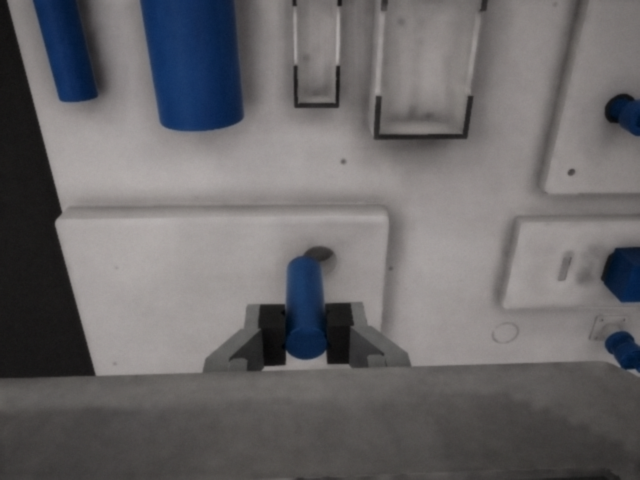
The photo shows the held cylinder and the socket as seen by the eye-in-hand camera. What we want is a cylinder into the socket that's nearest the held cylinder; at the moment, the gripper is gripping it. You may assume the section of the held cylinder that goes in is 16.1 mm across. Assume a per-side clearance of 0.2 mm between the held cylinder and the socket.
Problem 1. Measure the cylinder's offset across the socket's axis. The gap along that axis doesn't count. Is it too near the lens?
Yes
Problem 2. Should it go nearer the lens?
No
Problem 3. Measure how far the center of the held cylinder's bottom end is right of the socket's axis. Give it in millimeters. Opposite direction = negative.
-7.1
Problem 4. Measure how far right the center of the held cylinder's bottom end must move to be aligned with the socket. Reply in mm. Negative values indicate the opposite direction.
7.1
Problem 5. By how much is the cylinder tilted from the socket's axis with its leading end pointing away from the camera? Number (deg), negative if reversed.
-1.1
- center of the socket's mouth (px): (319, 261)
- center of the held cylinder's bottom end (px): (304, 270)
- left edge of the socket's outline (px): (301, 262)
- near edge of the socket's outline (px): (318, 246)
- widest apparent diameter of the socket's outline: 35 px
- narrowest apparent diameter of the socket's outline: 30 px
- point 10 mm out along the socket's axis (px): (320, 273)
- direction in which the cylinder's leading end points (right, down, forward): [-0.05, -0.50, 0.86]
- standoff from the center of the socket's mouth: 12.8 mm
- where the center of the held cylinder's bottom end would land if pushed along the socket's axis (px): (303, 255)
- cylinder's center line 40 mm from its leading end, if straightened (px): (305, 326)
